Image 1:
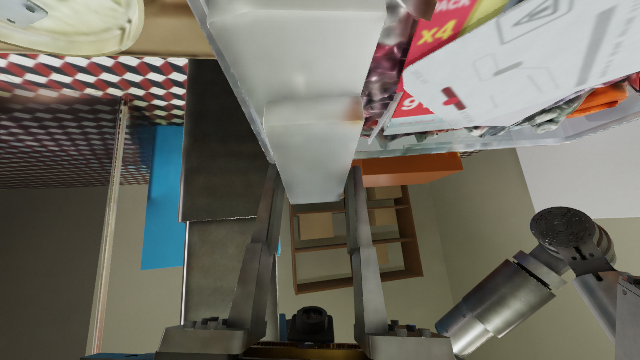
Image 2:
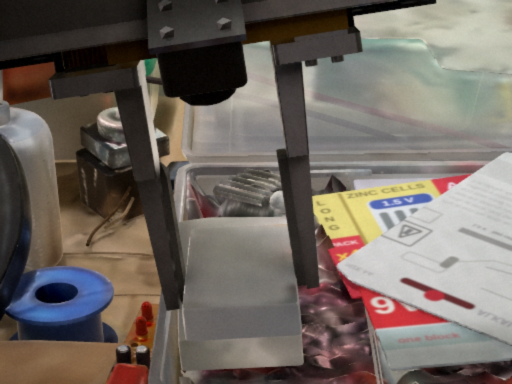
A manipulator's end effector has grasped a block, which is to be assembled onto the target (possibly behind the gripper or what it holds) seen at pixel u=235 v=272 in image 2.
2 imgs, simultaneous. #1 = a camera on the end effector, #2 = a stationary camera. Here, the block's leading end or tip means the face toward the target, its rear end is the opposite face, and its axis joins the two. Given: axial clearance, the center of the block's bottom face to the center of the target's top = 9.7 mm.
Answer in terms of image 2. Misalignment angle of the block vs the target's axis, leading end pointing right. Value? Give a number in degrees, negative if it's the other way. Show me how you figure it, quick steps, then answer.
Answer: Leading end at (243, 292)
10 mm back along its center line: (241, 263)
If it were straight, that would be at (242, 266)
The difference has a component of 0.4 px left
At about 3.08 px/mm, that's 0.4 / 3.08 = 0.1 mm
Its rear end leans asin(0.1 / 10) = 1° that way, so its leading end points right
So: 1

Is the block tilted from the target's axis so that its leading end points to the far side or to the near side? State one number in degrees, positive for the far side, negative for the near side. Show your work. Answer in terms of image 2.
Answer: If it were straight, the block would be seen about 59° from end-on
It's seen about 71° from end-on
Its rear end leans 71 - 59 = 12° to the far side, so its leading end points to the near side
So: -12

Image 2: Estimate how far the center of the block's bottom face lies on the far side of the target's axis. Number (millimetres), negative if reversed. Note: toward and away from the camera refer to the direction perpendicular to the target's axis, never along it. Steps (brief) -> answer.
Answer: Image 2: leading end at (243, 292), target at (235, 272)
Image 1: leading end at (314, 158), target at (306, 112)
Let g be the gap along the axis, d the offset away from image 2's camera, and s the offset to the right in image 2
s ≈ 2.3 mm
In image 2 it looks -6.7 mm out along the axis: 0.86 g + 0.5 d = -6.7
In image 1 it looks 23.7 mm out along the axis: 0.86 g - 0.51 d = 23.7
Solving: g = 9.7 mm, d = -30.1 mm
So: -30.1
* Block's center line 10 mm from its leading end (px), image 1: (315, 175)
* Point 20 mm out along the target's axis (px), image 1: (310, 159)
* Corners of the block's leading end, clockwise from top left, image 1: (263, 100), (363, 95), (339, 187), (290, 190)
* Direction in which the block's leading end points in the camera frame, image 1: [-0.07, -0.91, 0.42]
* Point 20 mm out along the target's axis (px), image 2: (233, 221)
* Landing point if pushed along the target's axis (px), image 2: (244, 317)
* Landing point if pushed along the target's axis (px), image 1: (313, 141)
